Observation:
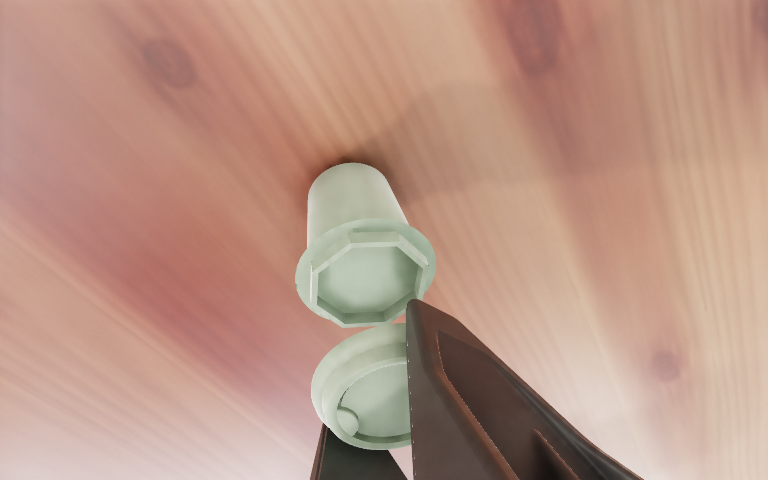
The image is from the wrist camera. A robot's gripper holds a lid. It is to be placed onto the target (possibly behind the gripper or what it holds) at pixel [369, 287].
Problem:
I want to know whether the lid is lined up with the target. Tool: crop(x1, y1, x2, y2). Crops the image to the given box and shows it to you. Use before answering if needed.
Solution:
crop(200, 110, 550, 460)
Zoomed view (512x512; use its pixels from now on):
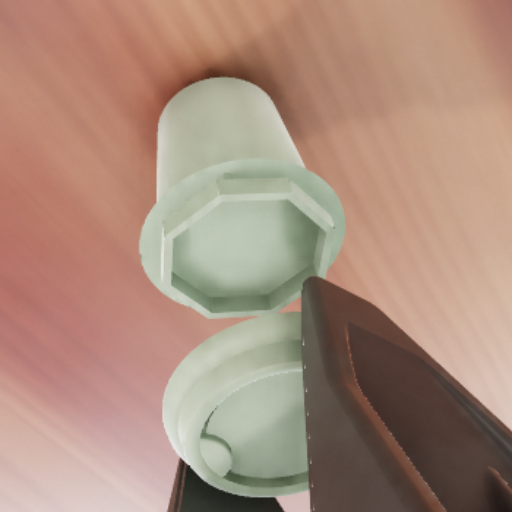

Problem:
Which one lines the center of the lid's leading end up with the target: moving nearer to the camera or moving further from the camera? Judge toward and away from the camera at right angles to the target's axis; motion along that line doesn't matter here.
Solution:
nearer

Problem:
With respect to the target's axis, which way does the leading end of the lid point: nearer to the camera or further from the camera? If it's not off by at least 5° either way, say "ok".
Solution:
ok

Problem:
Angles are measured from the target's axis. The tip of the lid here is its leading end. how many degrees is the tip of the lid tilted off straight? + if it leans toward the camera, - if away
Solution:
-4°

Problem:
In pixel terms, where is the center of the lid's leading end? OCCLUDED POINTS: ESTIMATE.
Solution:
(279, 396)

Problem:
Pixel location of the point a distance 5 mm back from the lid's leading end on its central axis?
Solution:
(285, 422)

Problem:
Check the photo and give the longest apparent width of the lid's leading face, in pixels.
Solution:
234 px

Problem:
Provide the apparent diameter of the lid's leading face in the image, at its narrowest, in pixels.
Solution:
154 px

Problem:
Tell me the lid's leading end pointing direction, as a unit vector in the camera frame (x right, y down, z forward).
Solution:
[-0.17, -0.58, 0.80]

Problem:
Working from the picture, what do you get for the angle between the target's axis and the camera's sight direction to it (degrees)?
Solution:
45°

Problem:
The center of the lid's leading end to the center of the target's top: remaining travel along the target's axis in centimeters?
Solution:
2.21 cm

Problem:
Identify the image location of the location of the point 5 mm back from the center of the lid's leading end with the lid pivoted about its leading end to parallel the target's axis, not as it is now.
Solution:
(285, 423)

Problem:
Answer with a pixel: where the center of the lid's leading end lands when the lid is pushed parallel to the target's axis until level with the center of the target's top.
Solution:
(255, 293)
